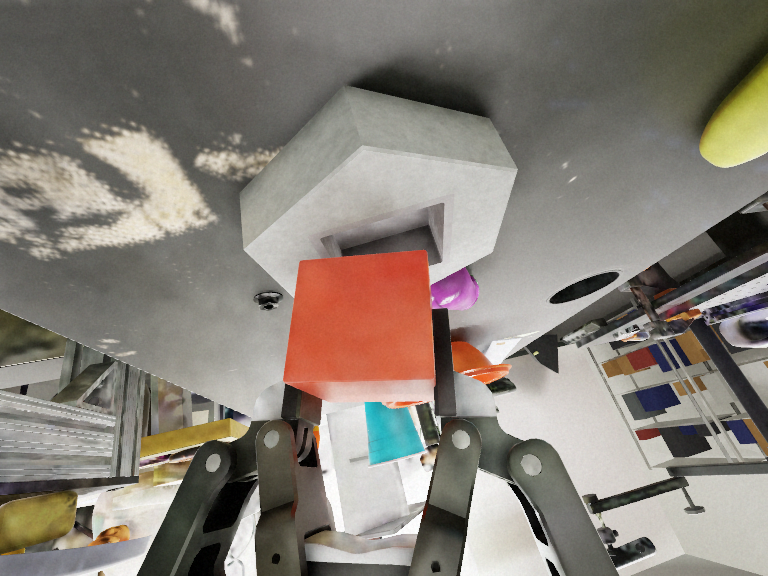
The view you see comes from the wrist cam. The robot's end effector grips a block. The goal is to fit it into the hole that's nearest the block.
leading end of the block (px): (373, 283)
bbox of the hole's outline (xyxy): [319, 201, 444, 288]
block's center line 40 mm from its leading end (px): (371, 381)
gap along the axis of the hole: 13.8 mm
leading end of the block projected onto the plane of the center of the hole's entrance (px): (366, 255)
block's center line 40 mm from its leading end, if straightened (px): (397, 378)
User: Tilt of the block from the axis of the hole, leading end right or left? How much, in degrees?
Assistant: right, 14°
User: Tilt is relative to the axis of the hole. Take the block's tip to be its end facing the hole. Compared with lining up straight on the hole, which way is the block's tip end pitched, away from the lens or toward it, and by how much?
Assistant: Away from the lens, 2°
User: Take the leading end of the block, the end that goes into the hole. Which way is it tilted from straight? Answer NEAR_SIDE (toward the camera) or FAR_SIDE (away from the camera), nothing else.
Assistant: FAR_SIDE
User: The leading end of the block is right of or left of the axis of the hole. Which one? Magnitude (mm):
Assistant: left, 10.3 mm
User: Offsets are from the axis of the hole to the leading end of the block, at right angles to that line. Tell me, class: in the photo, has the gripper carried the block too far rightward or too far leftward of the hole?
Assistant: It has carried it too far leftward.
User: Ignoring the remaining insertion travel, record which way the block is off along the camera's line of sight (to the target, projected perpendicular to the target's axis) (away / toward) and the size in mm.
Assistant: Toward, 2.5 mm
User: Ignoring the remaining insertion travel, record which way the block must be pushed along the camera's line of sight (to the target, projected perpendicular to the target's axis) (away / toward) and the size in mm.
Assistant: Away, 2.5 mm
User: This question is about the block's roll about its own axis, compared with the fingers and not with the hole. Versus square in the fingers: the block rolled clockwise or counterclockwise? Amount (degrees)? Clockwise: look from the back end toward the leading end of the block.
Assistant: 0°
